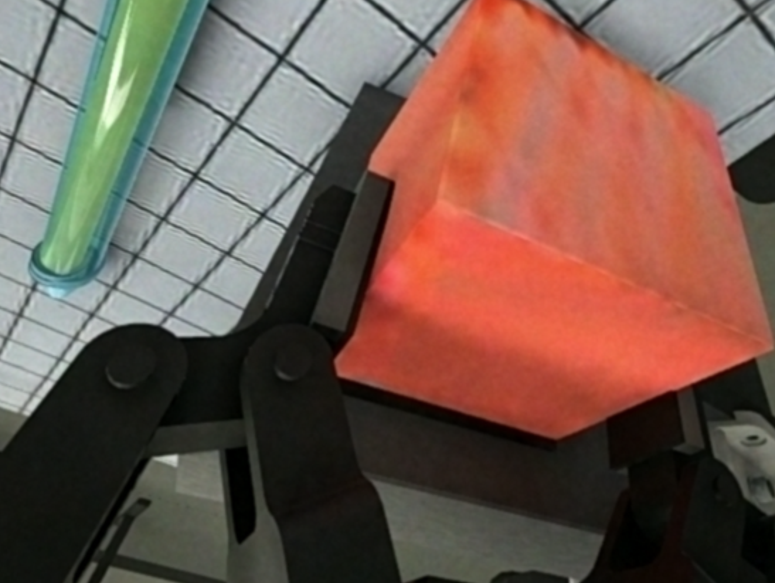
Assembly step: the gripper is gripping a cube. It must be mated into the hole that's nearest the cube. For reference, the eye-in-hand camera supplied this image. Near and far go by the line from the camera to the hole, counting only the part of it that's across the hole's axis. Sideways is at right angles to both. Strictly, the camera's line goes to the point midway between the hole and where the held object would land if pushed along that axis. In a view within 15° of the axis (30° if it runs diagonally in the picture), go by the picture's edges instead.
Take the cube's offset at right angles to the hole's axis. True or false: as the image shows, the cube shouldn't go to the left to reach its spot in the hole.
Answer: True

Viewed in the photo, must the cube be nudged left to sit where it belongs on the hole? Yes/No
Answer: No

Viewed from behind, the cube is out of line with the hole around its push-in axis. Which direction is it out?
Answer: Counterclockwise

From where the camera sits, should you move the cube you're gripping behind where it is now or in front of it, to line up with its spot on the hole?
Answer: Behind

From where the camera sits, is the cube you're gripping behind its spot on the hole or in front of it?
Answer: In front

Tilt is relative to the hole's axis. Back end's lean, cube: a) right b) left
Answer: a

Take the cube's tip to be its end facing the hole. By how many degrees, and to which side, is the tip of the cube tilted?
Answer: 8° to the left

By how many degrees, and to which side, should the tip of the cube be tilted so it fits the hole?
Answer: 8° to the right
